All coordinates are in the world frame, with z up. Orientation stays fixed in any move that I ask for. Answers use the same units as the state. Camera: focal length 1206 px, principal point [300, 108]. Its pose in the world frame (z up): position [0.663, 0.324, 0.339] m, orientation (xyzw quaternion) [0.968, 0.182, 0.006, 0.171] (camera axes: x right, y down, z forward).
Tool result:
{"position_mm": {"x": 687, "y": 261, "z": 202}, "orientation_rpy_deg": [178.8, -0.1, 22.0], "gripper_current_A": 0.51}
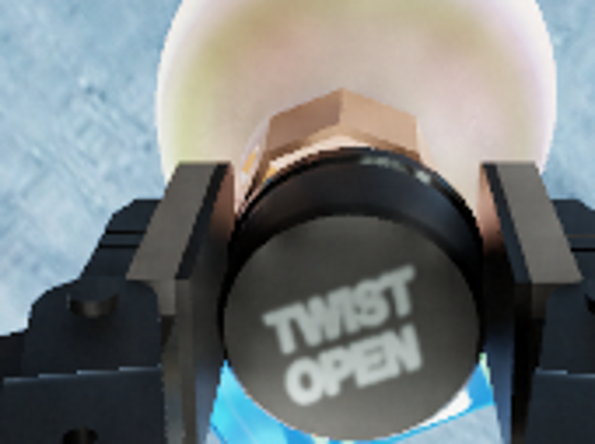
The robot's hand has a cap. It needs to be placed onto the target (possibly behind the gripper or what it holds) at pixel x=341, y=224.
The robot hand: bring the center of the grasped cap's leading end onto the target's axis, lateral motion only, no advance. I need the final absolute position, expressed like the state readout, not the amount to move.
{"x": 683, "y": 265, "z": 202}

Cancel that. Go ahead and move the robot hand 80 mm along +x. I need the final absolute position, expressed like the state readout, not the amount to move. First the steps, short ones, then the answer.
Now at {"x": 687, "y": 261, "z": 202}
Move by {"x": 80, "y": 0, "z": 0}
x: 687 + 80 = 767
y: 261 + 0 = 261
z: 202 + 0 = 202
Final answer: {"x": 767, "y": 261, "z": 202}
